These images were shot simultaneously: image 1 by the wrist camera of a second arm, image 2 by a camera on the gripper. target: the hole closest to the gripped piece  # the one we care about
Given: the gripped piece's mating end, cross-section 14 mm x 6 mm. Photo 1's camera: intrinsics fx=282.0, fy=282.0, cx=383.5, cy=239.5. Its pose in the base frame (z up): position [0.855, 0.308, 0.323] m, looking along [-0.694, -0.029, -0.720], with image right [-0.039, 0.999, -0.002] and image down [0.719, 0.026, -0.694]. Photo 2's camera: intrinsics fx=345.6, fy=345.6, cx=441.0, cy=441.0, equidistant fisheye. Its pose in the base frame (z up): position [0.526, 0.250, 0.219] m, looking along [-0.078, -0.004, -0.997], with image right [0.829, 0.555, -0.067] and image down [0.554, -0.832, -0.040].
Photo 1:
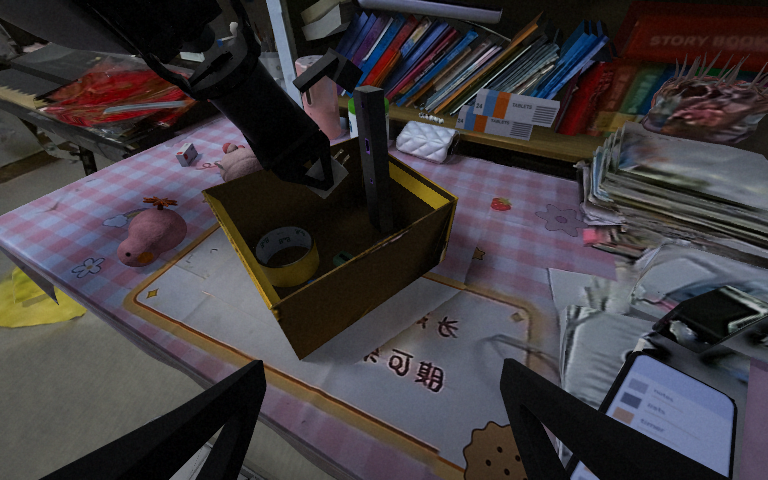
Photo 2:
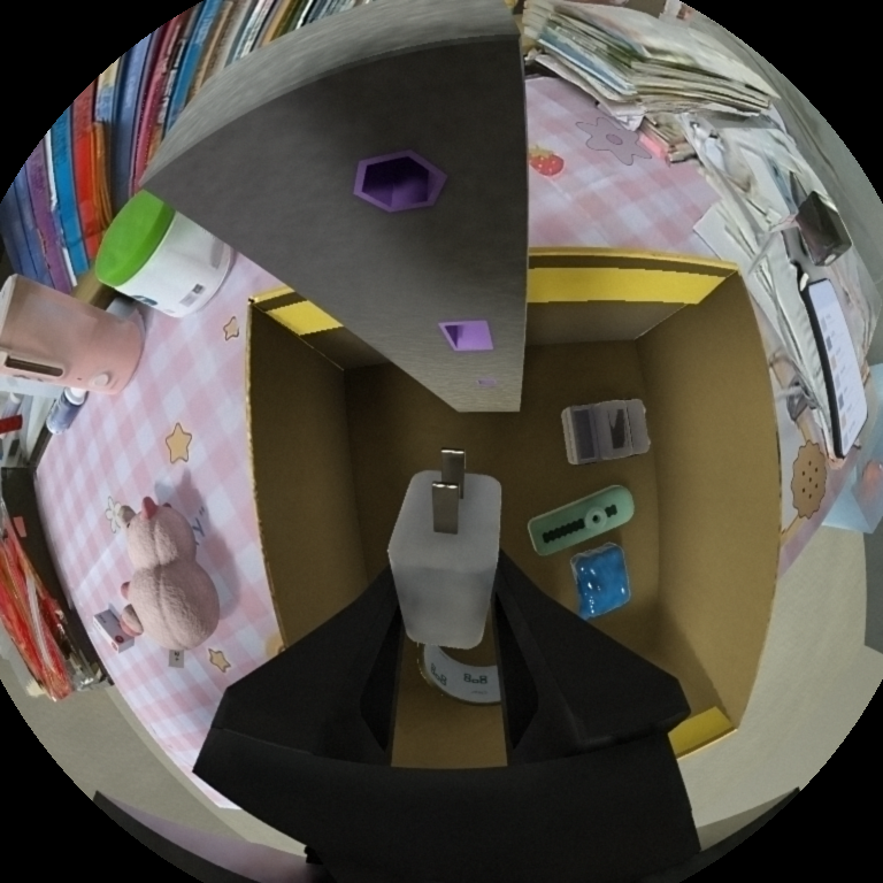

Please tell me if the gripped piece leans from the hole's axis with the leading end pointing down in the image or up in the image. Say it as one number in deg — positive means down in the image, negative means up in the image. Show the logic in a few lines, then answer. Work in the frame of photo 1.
Leading end at (345, 152)
50 mm back along its center line: (320, 181)
If it were straight, that would be at (308, 163)
The difference has a component of 20.9 px down in the image
At about 0.82 px/mm, that's 20.9 / 0.82 = 25.5 mm
Its rear end leans asin(25.5 / 50) = 31° that way, so its leading end points up in the image
=> -31

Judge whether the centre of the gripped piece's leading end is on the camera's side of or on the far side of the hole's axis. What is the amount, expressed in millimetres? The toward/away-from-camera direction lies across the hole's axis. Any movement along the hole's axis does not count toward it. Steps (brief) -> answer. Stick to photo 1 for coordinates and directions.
Photo 1: leading end at (345, 152), hole at (367, 146)
Photo 2: leading end at (449, 465), hole at (468, 337)
Let g be the gap along the axis, d the offset away from photo 1's camera, and s the offset downward in photo 1
s ≈ 0.1 mm
In photo 1 it looks 28.9 mm out along the axis: 0.91 g + 0.41 d = 28.9
In photo 2 it looks -4.3 mm across the axis (right is positive): -0.87 d + 0.5 s = -4.3
Solving: g = 29.5 mm, d = 5.0 mm
=> Far side, 5.0 mm

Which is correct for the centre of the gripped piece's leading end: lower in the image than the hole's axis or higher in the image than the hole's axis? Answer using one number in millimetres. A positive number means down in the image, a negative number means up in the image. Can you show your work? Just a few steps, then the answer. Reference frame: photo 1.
Leading end at (345, 152), hole at (367, 146)
Gap along the axis ≈ 29.4 mm
Pushed straight in, it lands at (366, 146)
Its miss has a component of 0.1 px down in the image
Scale that way ≈ 0.8 px/mm
Offset = 0.1 / 0.8 = 0.1 mm
=> 0.1

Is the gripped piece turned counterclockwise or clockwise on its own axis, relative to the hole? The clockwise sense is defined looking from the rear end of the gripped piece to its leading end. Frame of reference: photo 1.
Clockwise

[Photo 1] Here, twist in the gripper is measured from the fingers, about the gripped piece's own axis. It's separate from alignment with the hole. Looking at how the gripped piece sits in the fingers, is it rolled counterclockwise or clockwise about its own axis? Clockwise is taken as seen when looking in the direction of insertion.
Counterclockwise

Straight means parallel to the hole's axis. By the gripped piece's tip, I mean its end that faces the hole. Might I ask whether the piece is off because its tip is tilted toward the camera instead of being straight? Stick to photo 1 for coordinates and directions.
Yes

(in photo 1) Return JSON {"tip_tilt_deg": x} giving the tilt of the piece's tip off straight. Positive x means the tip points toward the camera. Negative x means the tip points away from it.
{"tip_tilt_deg": 22}

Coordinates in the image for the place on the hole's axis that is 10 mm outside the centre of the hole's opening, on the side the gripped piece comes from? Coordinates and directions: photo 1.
(360, 148)

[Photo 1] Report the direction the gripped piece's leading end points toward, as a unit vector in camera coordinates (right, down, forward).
[0.69, -0.70, -0.16]

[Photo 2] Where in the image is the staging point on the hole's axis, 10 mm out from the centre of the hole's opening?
(468, 379)

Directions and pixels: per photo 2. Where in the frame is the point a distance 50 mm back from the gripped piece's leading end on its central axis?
(449, 583)

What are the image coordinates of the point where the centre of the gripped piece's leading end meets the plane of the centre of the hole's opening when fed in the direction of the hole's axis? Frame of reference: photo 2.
(450, 341)

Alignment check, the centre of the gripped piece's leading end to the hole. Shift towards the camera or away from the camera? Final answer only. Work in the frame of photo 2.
Towards

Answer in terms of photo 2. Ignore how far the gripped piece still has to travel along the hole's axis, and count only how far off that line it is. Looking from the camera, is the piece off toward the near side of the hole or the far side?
Far side
